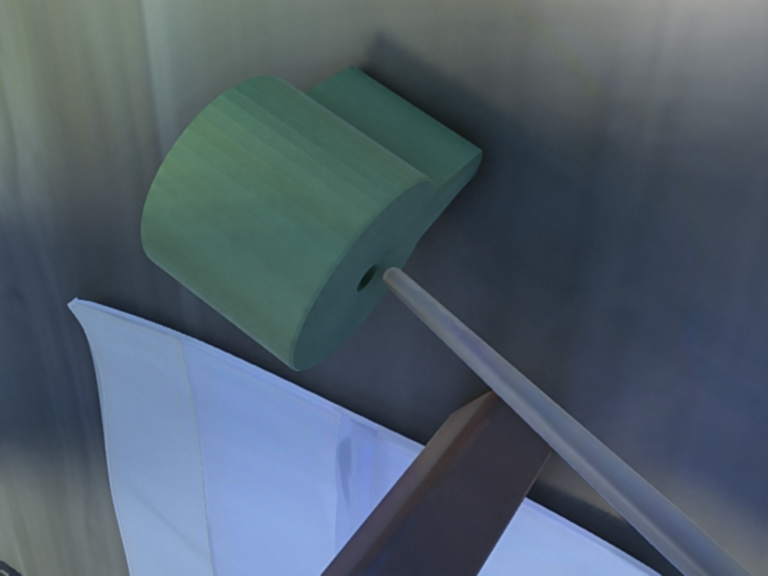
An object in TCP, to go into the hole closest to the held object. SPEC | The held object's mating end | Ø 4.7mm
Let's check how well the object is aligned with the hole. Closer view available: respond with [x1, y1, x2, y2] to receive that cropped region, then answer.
[330, 230, 530, 430]
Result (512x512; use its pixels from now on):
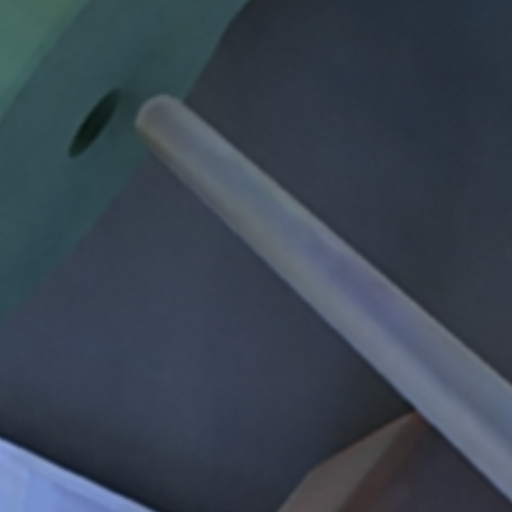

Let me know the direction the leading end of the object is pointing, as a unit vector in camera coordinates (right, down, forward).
[-0.69, -0.64, 0.35]

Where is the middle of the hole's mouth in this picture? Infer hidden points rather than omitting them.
(95, 122)

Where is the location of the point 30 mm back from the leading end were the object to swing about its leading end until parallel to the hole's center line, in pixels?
(486, 350)

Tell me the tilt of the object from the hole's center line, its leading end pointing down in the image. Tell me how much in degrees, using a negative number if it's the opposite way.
-6

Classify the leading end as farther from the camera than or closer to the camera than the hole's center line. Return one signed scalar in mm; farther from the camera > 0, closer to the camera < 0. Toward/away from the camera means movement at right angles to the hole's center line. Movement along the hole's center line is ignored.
2.6

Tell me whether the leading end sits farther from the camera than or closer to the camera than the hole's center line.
Farther

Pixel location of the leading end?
(145, 106)

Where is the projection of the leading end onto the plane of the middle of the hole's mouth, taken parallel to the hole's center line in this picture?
(126, 93)

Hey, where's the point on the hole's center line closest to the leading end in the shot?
(114, 136)

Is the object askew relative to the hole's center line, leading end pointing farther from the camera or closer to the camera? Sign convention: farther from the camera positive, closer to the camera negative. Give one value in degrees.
8

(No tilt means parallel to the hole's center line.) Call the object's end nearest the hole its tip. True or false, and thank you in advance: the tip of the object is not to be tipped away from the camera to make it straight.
True
